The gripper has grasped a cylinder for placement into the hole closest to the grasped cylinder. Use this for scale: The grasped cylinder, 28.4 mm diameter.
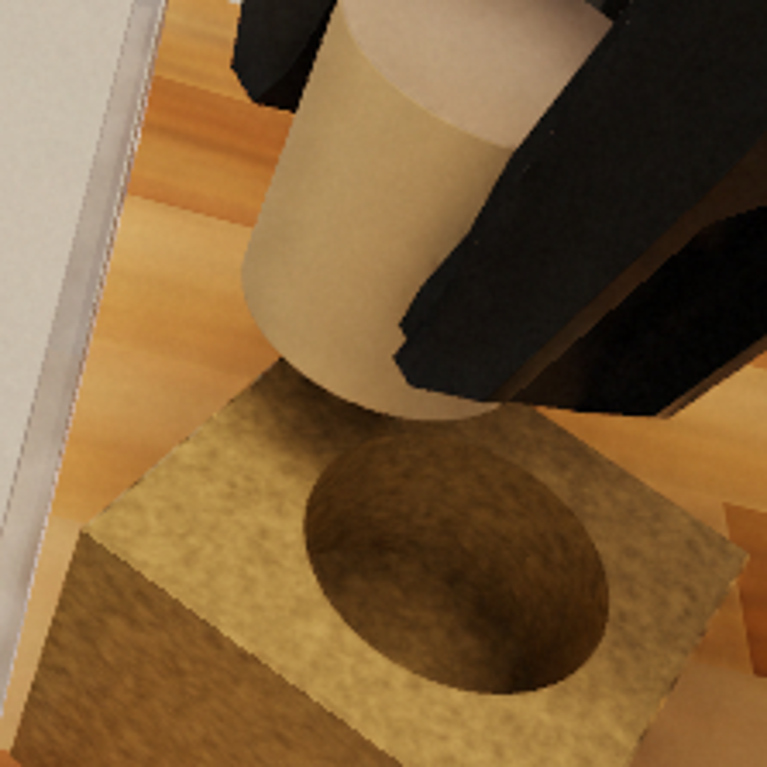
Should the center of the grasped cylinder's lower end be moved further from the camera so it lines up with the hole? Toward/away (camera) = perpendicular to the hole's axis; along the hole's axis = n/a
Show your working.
Bottom at (388, 309), hole at (459, 556)
Gap along the axis ≈ 10.6 mm
Pushed straight in, it lands at (353, 387)
Its miss has a component of 102.0 px further from the camera
Scale that way ≈ 7.34 px/mm
Offset = 102.0 / 7.34 = 13.9 mm
So: no
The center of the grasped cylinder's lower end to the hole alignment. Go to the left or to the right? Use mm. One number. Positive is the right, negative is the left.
+16.1
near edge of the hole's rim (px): (409, 671)
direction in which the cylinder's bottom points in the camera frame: [-0.34, 0.68, 0.65]
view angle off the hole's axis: 45°
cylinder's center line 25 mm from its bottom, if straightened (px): (485, 94)
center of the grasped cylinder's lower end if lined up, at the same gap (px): (503, 480)
